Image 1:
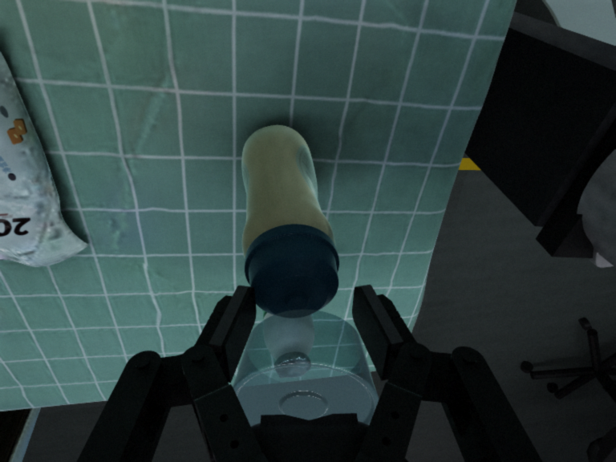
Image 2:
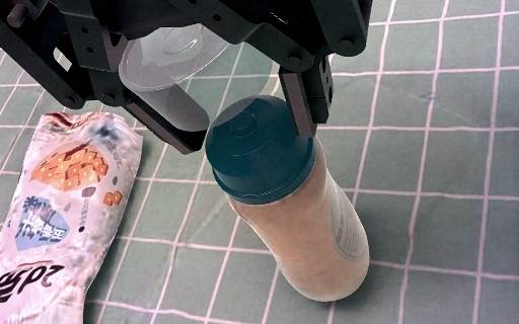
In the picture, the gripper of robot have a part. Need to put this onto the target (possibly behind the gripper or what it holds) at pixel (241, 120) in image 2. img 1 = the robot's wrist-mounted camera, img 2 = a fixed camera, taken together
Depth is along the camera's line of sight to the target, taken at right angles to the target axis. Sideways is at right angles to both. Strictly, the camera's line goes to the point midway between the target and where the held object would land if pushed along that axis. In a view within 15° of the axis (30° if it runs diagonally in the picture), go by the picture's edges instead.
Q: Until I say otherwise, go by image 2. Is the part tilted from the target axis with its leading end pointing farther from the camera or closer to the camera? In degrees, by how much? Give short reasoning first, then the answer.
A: If it were straight, the part would be seen about 47° from end-on
It's seen about 56° from end-on
Its tail end leans 56 - 47 = 9° farther from the camera, so its leading end points closer to the camera
Answer: closer, 9 degrees
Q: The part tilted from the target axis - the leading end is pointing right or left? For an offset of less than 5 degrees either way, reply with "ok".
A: ok
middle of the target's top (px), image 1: [297, 304]
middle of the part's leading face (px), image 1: [304, 350]
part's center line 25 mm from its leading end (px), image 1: [303, 406]
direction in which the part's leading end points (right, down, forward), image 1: [0.00, -0.56, 0.83]
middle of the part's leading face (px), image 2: [217, 82]
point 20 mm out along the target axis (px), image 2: [222, 90]
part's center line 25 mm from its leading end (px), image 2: [182, 36]
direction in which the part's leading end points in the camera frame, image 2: [0.46, 0.58, 0.68]
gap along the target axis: 24.8 mm
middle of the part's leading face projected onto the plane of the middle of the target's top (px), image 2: [241, 119]
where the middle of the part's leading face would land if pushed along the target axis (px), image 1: [297, 304]
